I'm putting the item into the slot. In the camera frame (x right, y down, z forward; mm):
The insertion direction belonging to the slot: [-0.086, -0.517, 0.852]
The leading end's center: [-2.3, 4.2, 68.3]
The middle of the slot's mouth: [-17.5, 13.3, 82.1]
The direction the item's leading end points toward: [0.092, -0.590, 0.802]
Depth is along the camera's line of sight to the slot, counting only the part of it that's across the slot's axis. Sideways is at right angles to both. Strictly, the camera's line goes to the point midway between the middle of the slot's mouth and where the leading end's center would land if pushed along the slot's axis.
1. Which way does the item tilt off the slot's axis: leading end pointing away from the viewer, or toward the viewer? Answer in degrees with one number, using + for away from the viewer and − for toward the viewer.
-6
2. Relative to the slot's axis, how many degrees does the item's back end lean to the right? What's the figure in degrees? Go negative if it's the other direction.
-10
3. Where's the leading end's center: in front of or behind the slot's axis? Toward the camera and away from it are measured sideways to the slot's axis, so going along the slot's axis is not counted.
In front
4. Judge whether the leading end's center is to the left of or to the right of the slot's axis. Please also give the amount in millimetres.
Right, 12.9 mm
